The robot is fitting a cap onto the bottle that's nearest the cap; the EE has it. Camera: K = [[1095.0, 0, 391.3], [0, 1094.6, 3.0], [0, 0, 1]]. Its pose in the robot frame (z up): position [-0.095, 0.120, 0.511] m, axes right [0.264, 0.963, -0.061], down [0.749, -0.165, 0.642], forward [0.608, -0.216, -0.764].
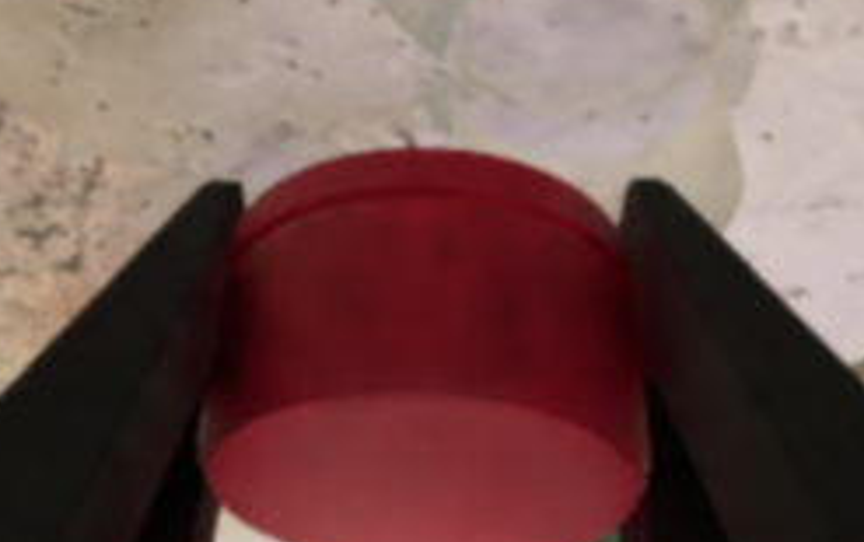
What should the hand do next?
Swing the cap's rear end 4° to the near side, pivoting on its leading end. Move the cap 14.1 mm right and 1.6 mm to the far side. Then push it straight on.
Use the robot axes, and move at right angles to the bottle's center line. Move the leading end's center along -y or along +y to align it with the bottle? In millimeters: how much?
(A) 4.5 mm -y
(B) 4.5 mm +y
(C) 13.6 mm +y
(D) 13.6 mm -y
C
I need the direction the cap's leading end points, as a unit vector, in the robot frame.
[-0.07, 0.01, -1.00]
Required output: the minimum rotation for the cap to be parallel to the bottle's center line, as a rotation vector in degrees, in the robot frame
[0, -4, 0]
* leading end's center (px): (427, 270)
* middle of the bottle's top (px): (595, 194)
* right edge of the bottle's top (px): (745, 192)
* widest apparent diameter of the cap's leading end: 398 px
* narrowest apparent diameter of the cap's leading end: 220 px
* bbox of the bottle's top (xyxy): [449, 91, 743, 282]
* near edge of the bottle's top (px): (600, 89)
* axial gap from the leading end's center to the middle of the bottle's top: 9.0 mm
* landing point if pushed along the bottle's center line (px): (431, 184)
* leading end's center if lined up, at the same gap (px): (604, 281)
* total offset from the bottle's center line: 14.2 mm
